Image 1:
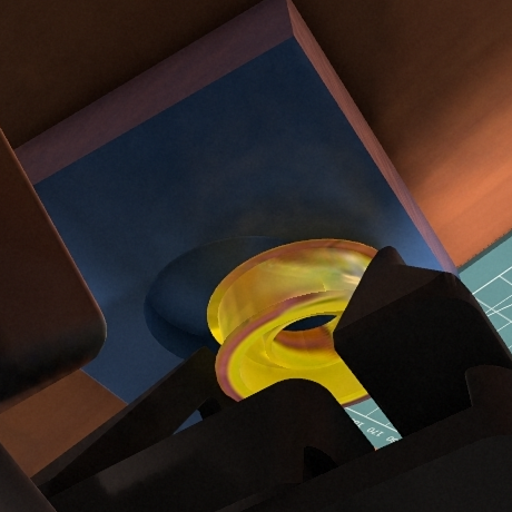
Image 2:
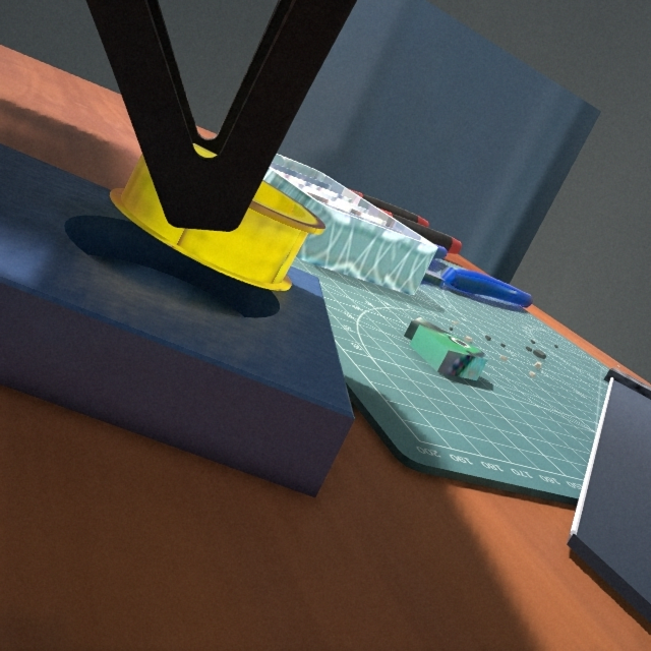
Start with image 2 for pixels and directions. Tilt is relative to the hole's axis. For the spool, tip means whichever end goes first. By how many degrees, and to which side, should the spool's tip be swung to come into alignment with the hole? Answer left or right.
5 degrees, right
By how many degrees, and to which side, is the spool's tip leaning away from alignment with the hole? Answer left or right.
5 degrees, left
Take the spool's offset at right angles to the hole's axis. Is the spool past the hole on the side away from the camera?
Yes
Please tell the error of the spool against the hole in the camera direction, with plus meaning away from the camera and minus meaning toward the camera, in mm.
+15 mm
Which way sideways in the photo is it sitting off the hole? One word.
right
